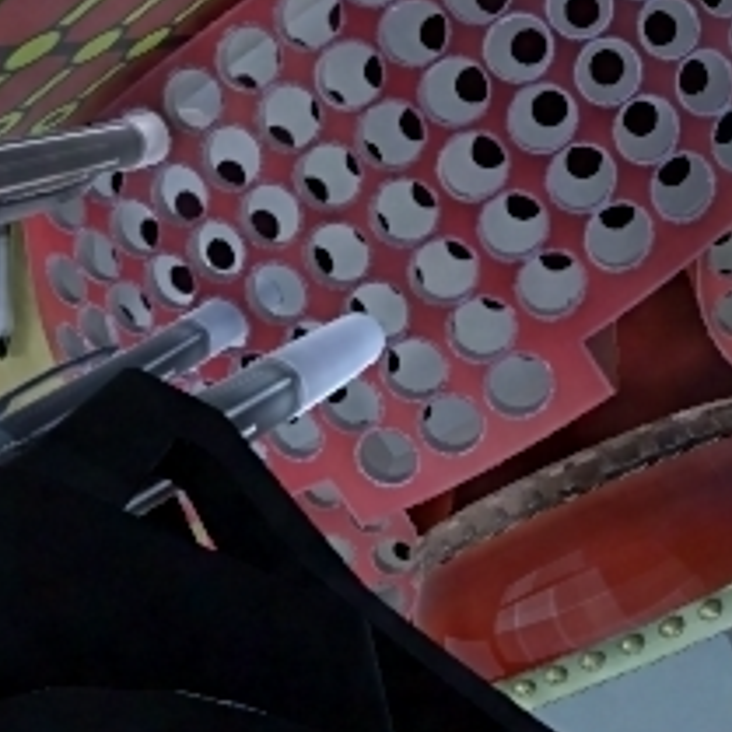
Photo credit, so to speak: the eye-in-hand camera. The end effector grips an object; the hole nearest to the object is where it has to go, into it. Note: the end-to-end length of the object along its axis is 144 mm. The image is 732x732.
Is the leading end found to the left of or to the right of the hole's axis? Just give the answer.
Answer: Right
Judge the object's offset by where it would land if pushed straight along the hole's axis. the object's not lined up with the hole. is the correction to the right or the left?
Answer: to the left
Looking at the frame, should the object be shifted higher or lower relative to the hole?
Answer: Higher
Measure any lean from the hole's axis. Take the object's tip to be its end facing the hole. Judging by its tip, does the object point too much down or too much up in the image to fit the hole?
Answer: down
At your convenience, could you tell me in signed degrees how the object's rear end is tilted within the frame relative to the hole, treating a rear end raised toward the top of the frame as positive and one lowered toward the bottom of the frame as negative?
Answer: +6°
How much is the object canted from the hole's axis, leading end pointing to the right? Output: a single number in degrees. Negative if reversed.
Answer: 5
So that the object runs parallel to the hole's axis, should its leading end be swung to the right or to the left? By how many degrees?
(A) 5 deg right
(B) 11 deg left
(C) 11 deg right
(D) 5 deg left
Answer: D
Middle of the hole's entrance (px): (376, 312)
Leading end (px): (378, 326)
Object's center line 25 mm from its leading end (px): (339, 350)
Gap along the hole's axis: 2.6 mm
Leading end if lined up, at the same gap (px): (373, 316)
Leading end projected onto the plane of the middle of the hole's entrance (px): (381, 323)
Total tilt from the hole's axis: 8 deg
